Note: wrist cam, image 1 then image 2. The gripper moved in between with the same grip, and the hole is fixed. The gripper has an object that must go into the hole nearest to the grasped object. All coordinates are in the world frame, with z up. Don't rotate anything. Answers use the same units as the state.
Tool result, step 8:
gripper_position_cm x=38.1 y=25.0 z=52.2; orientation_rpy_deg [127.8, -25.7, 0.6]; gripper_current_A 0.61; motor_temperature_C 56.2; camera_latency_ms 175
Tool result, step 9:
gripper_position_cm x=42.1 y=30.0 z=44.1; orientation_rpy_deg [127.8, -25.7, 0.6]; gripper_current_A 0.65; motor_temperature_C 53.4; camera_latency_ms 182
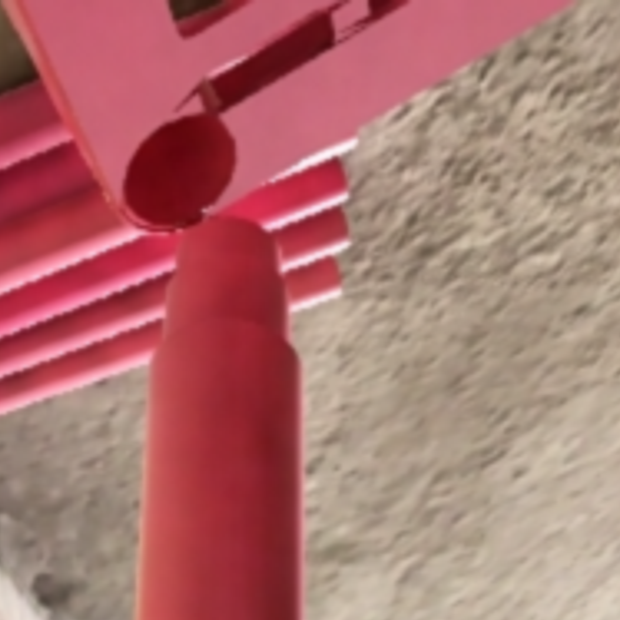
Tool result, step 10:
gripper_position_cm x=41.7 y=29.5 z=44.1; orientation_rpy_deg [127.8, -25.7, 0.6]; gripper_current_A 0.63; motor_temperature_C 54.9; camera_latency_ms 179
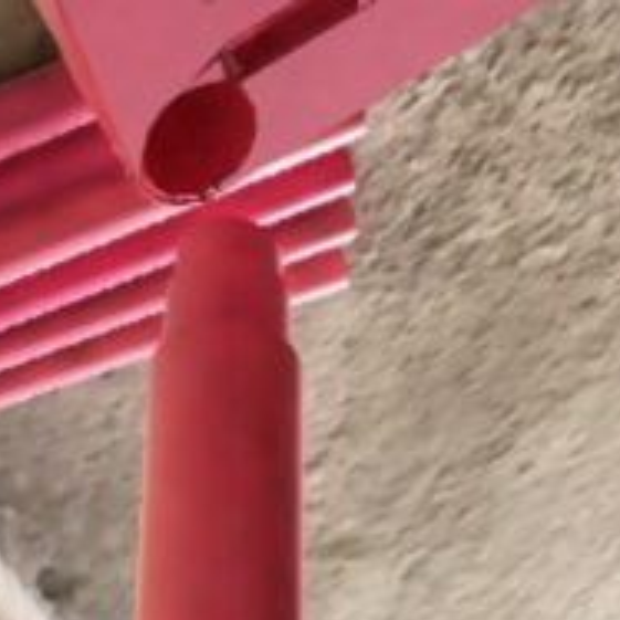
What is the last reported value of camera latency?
179 ms
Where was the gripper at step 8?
x=38.1 y=25.0 z=52.2
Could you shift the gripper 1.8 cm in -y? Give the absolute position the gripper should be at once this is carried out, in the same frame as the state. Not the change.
x=41.7 y=27.7 z=44.1
